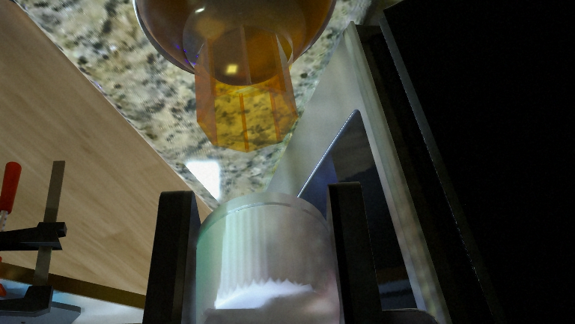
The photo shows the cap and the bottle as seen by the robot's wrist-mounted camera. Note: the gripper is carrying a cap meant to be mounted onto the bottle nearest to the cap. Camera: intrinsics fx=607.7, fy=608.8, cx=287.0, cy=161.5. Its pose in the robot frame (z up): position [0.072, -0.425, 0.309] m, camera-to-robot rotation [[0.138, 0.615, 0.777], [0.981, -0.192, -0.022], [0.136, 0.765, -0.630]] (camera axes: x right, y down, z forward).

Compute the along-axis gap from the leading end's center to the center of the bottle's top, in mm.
32.7 mm
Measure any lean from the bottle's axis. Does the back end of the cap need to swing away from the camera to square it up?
Yes
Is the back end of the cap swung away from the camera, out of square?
No
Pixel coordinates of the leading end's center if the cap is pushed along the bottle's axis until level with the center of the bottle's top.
[249, 135]
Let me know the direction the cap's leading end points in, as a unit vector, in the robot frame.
[0.18, 0.00, -0.98]
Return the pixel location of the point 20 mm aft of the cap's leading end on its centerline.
[271, 313]
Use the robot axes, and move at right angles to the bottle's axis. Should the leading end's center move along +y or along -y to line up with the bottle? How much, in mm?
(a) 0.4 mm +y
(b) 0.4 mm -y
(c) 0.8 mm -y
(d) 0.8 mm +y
d
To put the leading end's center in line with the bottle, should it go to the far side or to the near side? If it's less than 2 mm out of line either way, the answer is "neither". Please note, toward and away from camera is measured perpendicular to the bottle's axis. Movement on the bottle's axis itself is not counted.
Near side
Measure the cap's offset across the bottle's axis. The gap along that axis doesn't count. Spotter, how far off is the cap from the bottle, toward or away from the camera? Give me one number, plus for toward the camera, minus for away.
-5.8 mm
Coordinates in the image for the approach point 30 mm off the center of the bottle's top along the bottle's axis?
[261, 216]
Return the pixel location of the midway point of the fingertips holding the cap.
[264, 206]
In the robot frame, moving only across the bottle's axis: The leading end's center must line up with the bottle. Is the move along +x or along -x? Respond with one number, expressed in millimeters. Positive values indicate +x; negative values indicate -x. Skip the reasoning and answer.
-5.8
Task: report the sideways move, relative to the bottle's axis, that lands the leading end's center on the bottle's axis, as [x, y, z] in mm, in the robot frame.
[-5.8, 0.8, 0.0]
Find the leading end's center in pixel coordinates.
[263, 240]
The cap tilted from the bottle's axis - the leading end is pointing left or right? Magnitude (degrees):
Right, 1 deg
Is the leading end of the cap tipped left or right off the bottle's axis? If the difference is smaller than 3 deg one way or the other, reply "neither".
neither
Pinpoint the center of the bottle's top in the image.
[248, 119]
